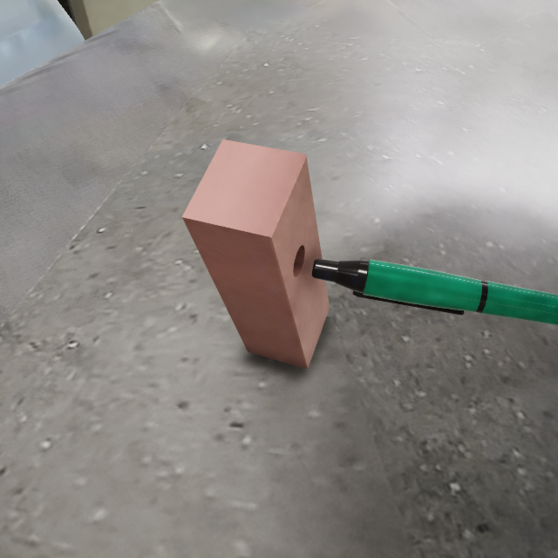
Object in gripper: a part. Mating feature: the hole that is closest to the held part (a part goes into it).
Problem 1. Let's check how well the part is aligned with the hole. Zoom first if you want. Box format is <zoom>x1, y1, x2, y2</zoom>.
<zoom>280, 210, 430, 360</zoom>
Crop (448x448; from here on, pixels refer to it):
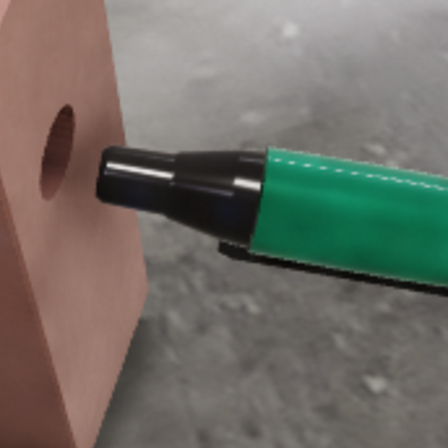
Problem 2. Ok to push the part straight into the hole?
Not yet. Swing the part's tail end 3.6 degrees down in the image and 11.7 degrees closer to the camera, pivoting on its leading end. Shift the part 1 mm up in the image and 6 mm closer to the camera. Then slide it straight in.
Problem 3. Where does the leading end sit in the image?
(98, 172)
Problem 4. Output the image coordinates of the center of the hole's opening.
(57, 153)
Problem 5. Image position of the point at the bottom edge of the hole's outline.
(46, 201)
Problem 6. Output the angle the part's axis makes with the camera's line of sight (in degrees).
87.7 degrees
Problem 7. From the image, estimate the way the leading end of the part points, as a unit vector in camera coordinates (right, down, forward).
[-0.98, -0.17, 0.09]
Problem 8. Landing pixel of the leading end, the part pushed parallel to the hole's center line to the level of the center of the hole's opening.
(69, 165)
